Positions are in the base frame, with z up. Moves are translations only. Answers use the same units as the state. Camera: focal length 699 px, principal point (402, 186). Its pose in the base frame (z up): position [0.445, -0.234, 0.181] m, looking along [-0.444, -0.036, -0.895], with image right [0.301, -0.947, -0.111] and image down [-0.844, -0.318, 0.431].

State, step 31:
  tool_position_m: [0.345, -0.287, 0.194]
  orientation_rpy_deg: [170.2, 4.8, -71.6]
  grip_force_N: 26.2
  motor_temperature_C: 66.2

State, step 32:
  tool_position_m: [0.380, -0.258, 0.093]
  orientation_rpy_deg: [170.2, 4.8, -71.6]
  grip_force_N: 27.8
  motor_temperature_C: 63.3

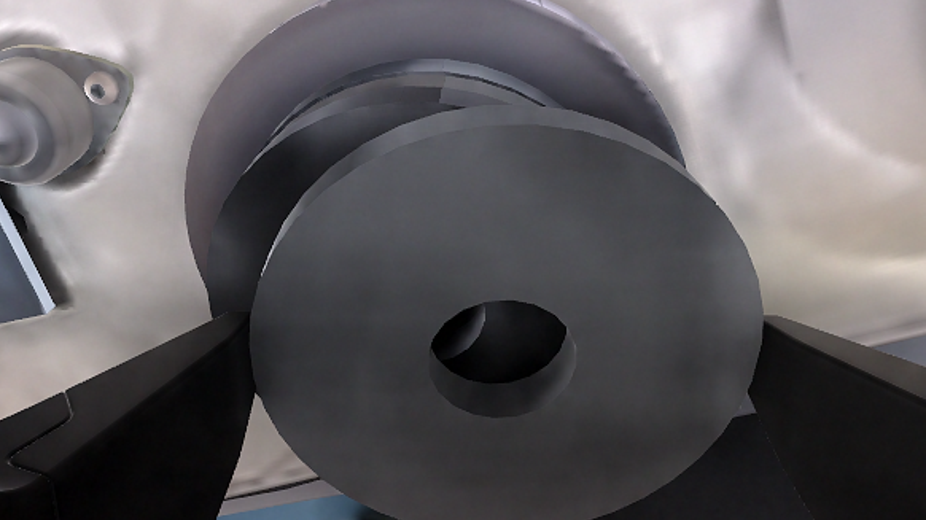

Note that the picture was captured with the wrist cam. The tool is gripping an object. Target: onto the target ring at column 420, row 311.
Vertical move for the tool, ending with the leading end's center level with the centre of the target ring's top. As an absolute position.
[0.380, -0.258, 0.086]
